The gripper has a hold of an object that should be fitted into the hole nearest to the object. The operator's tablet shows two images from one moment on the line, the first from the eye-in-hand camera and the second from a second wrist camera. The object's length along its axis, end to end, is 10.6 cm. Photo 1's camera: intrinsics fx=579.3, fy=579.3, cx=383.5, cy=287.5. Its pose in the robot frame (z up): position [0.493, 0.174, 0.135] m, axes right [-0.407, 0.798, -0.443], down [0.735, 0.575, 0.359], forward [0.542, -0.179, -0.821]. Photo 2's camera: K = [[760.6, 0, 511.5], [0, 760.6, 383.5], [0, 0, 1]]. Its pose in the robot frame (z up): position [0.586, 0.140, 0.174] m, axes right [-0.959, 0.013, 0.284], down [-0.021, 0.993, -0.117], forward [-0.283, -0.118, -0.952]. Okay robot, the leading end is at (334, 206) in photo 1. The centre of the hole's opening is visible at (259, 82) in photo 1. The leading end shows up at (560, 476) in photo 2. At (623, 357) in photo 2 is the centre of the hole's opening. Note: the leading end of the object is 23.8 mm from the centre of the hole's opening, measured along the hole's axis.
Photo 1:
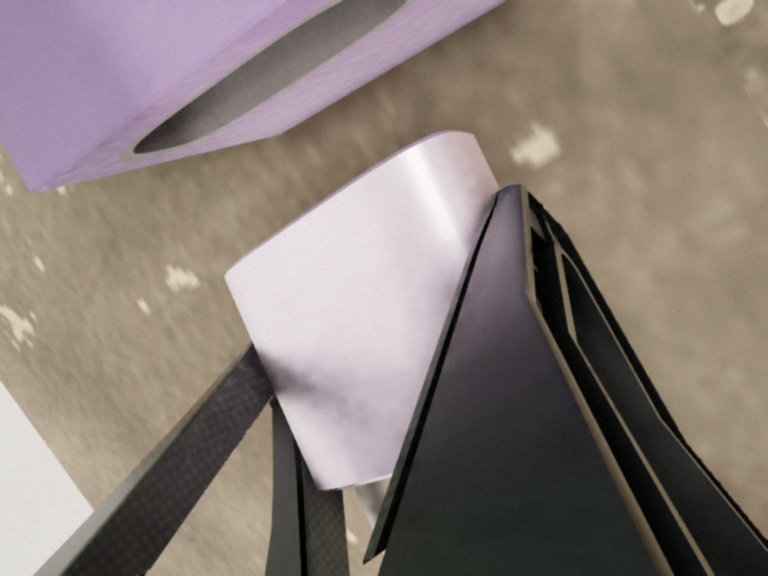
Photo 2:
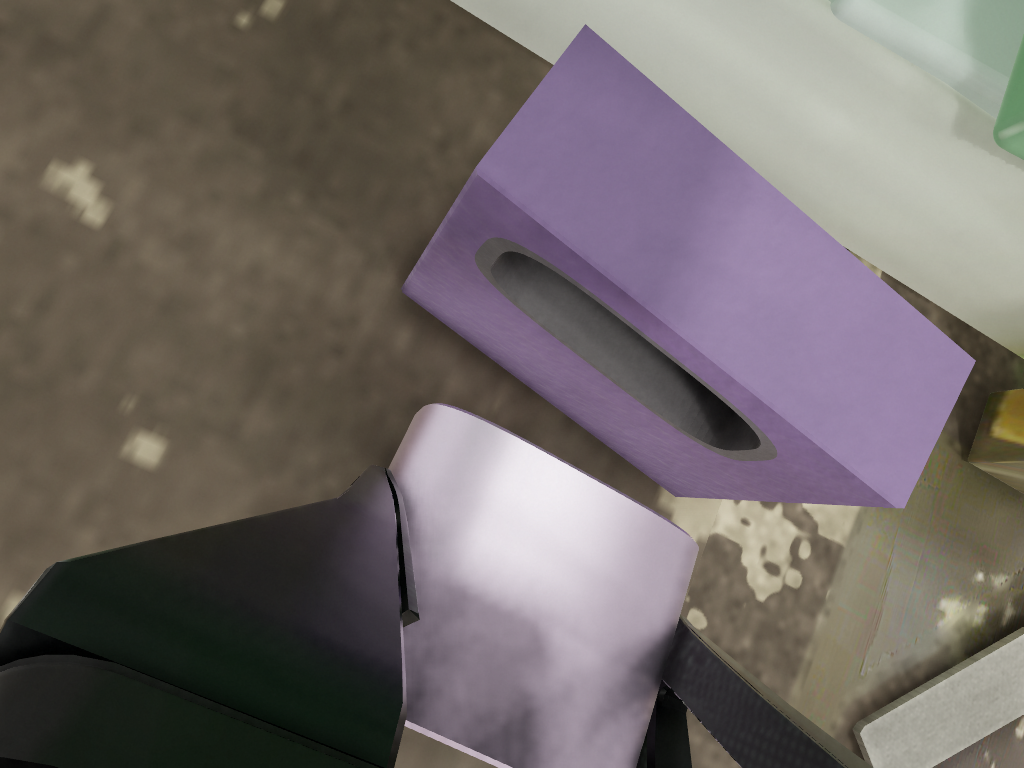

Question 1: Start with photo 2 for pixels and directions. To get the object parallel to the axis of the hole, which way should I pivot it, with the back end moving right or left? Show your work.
Leading end at (560, 476)
30 mm back along its center line: (494, 648)
If it were straight, that would be at (462, 631)
The difference has a component of 34.8 px right
At about 6.42 px/mm, that's 34.8 / 6.42 = 5.4 mm
Its back end leans asin(5.4 / 30) = 10° that way, so its leading end points left
Final answer: Left
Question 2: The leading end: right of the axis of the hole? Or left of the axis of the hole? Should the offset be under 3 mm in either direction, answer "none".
none
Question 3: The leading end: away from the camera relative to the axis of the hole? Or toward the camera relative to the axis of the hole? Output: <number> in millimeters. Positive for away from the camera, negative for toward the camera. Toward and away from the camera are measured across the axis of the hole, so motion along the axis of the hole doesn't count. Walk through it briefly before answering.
Photo 2: leading end at (560, 476), hole at (623, 357)
Photo 1: leading end at (334, 206), hole at (259, 82)
Let g be the gap along the axis, d the offset away from photo 2's camera, and s the offset to the right in photo 2
s ≈ 1.8 mm
In photo 2 it looks 22.8 mm out along the axis: 0.93 g + 0.36 d = 22.8
In photo 1 it looks 2.6 mm across the axis (right is positive): 0.79 d + 0.61 s = 2.6
Solving: g = 23.8 mm, d = 1.9 mm
Final answer: 1.9
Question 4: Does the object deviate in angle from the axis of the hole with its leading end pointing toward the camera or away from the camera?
Away
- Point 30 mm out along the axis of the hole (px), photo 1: (336, 244)
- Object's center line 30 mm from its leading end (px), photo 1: (406, 363)
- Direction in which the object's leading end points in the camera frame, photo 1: [-0.42, -0.91, 0.07]
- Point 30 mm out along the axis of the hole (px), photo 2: (533, 500)
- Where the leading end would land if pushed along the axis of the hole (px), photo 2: (630, 366)
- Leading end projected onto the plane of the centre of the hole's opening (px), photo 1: (273, 75)
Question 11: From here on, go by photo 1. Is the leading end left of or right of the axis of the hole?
Right
